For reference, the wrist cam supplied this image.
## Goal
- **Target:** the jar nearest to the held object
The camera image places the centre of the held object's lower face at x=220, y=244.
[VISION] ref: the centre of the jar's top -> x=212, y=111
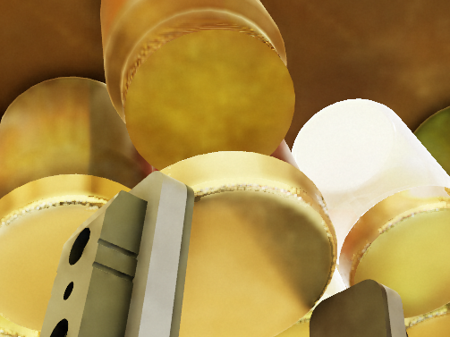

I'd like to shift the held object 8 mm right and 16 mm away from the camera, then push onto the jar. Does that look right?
No. That move goes the wrong way. Move the held object 8 mm right and 16 mm toward the camera. Then push it straight on.
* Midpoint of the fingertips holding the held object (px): x=260, y=271
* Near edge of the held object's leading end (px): x=190, y=155
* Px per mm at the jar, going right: 4.0
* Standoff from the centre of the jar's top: 30 mm
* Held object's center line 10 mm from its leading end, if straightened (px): x=229, y=274
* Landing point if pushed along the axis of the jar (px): x=200, y=171
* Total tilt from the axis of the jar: 1 degree
